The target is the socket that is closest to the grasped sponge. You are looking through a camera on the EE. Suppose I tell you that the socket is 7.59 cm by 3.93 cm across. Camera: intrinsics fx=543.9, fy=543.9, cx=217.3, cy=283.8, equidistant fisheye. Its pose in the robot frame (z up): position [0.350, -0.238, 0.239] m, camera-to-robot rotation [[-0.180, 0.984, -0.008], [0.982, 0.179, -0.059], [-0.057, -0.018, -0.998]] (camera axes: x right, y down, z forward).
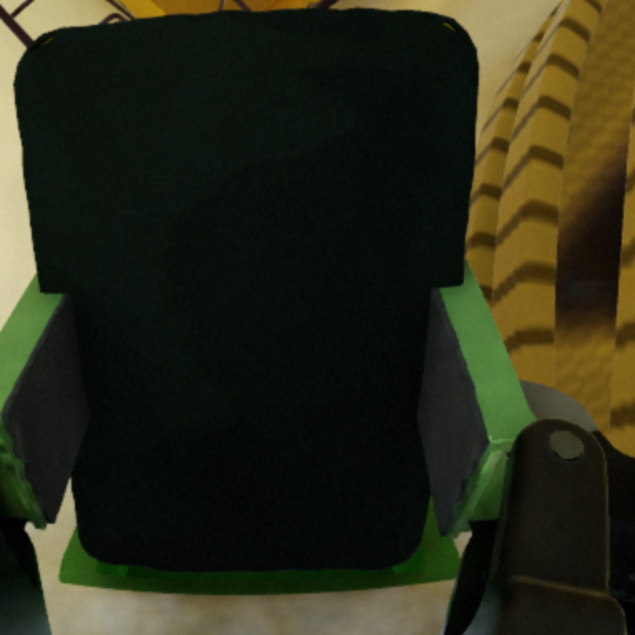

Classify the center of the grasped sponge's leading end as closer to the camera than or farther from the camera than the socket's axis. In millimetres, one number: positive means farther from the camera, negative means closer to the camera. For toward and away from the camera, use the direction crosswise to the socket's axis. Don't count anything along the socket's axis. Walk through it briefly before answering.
Leading end at x=251, y=523, socket at x=260, y=524
Gap along the axis ≈ 2.9 mm
Pushed straight in, it lands at x=251, y=532
Its miss has a component of 7.7 px closer to the camera
Scale that way ≈ 2.62 px/mm
Offset = 7.7 / 2.62 = 2.9 mm
Answer: -2.9

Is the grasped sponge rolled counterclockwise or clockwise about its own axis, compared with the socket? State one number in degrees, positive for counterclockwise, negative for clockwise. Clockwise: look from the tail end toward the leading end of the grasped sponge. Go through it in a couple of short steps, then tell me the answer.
Across its leading end, its midline runs from x=114, y=518 to x=388, y=518
Matched to the socket, that would run from x=113, y=519 to x=388, y=517
So it's rolled about 1° clockwise
Answer: -1

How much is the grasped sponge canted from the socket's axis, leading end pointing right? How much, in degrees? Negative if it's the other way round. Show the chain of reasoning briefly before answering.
Leading end at x=251, y=523
50 mm back along its center line: x=249, y=330
If it were straight, that would be at x=248, y=326
The difference has a component of 1.1 px right
At about 5.11 px/mm, that's 1.1 / 5.11 = 0.2 mm
Its tail end leans asin(0.2 / 50) = 0° that way
Answer: 0

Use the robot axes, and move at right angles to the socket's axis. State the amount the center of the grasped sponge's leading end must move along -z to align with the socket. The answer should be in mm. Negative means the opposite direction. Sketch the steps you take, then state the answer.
Move right ≈ 2.4 mm, along [-0.20, 0.98, 0.01]
Move farther from the camera ≈ 2.9 mm, along [-0.28, -0.05, -0.96]
z: 2.4 × 0.01 + 2.9 × -0.96 = -2.8 mm
Answer: 2.8

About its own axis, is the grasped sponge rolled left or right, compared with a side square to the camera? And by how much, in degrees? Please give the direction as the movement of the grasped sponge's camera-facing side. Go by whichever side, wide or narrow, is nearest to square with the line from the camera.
Left, 1°

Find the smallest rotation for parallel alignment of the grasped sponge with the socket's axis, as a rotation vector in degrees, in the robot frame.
[1, -2, 0]

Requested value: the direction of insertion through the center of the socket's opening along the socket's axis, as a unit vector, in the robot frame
[0.94, 0.19, -0.28]

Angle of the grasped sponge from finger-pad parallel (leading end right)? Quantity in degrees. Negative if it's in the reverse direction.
0

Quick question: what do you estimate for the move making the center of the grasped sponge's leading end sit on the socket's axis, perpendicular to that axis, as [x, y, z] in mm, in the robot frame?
[-1.3, 2.2, -2.8]

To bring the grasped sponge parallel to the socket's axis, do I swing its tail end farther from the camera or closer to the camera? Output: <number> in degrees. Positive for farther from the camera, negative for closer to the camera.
2

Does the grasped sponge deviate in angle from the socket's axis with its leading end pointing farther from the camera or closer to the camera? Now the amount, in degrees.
Farther, 2°

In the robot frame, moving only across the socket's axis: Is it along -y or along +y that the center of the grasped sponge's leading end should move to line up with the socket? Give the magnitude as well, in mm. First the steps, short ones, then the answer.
Move right ≈ 2.4 mm, along [-0.20, 0.98, 0.01]
Move farther from the camera ≈ 2.9 mm, along [-0.28, -0.05, -0.96]
y: 2.4 × 0.98 + 2.9 × -0.05 = 2.2 mm
Answer: +y, 2.2 mm

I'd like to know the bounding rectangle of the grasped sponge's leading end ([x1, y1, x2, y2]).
[114, 475, 393, 578]

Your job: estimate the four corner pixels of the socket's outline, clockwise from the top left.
x=124, y=477, x=394, y=472, x=432, y=569, x=90, y=574

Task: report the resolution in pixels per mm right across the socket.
4.1

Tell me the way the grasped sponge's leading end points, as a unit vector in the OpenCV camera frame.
[0.03, 0.95, 0.30]

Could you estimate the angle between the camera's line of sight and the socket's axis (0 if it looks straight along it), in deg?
49°
